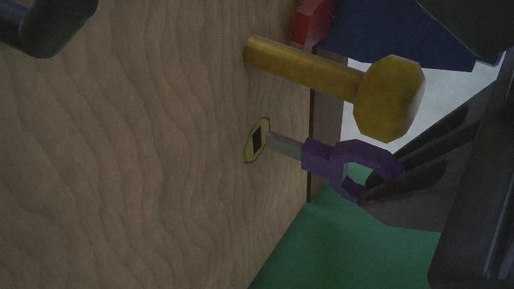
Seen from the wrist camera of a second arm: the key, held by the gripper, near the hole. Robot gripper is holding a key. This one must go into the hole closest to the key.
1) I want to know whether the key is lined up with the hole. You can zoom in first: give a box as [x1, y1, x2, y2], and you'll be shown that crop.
[210, 60, 340, 190]
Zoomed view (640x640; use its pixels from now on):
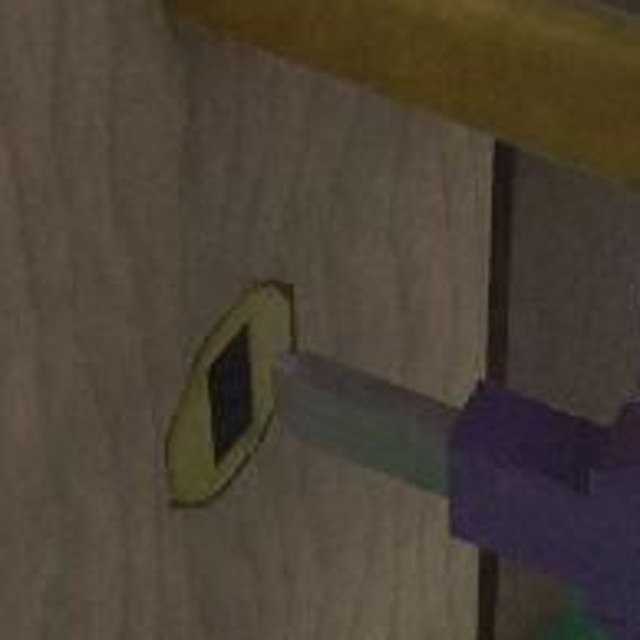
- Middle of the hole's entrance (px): (230, 395)
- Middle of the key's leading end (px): (274, 384)
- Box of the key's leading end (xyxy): [263, 342, 284, 425]
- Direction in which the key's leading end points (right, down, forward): [-0.89, -0.35, 0.29]
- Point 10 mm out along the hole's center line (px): (342, 445)
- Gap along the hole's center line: 0.0061 m
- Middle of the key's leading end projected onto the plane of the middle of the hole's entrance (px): (205, 354)
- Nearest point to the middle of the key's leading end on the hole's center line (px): (297, 425)

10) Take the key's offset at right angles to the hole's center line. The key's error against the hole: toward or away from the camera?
Toward

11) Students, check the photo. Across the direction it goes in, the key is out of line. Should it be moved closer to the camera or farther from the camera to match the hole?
Farther

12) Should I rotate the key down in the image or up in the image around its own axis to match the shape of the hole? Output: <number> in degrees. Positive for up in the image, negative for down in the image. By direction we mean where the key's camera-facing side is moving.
12

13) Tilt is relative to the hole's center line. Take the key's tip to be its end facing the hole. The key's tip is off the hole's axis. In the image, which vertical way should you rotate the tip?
Up

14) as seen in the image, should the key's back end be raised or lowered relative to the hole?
it should be lowered.

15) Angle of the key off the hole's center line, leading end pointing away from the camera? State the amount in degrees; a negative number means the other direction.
-5

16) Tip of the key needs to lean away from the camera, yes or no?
Yes
